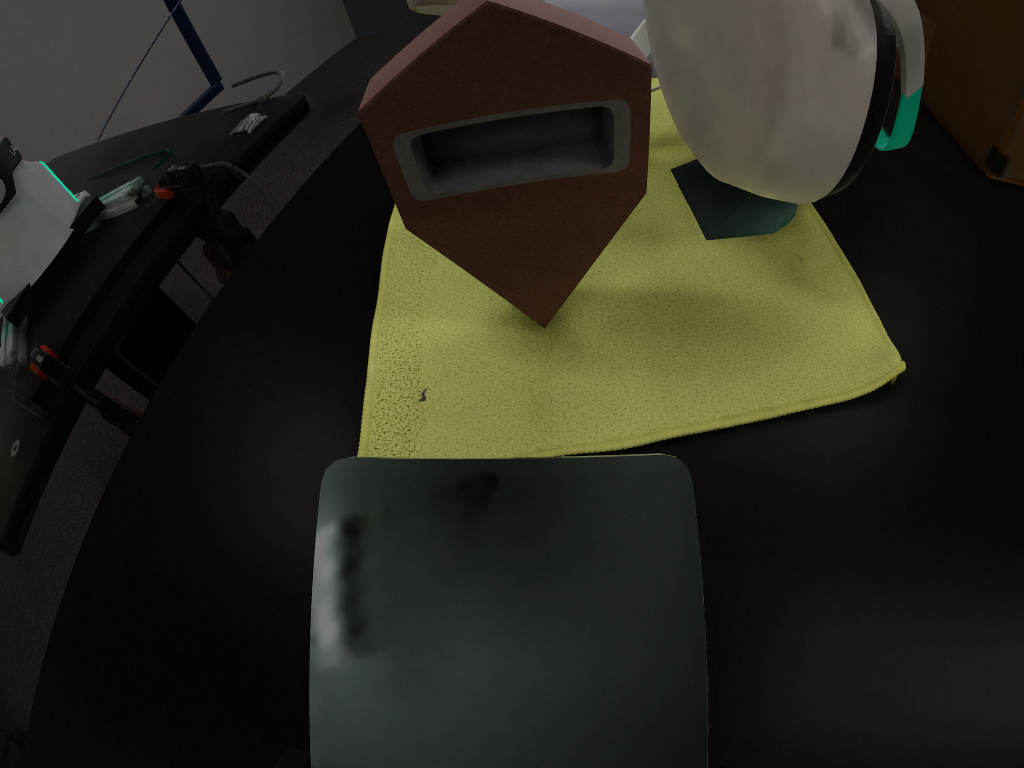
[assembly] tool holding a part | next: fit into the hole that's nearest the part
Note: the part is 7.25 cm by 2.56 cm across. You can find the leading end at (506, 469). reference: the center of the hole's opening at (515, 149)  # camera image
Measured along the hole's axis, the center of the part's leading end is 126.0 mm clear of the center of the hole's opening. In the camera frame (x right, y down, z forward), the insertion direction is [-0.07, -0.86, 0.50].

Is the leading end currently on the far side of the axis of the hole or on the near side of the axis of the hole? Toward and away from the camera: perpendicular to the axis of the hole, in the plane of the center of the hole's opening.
near side
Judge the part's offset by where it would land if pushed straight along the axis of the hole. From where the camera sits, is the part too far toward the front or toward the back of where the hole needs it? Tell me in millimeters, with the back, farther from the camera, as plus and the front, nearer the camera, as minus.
-8 mm
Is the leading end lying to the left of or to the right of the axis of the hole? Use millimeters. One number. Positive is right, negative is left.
-11
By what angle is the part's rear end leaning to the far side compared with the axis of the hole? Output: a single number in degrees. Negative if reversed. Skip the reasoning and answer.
4
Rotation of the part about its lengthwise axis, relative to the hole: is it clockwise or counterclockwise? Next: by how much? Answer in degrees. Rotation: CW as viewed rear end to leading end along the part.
clockwise, 8 degrees
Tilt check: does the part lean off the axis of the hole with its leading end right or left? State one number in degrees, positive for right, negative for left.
4
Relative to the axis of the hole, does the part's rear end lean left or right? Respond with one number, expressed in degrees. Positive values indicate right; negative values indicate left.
-4
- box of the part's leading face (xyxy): [329, 447, 682, 482]
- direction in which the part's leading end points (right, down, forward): [-0.01, -0.90, 0.44]
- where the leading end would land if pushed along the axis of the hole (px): (483, 135)
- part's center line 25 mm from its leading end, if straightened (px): (515, 590)
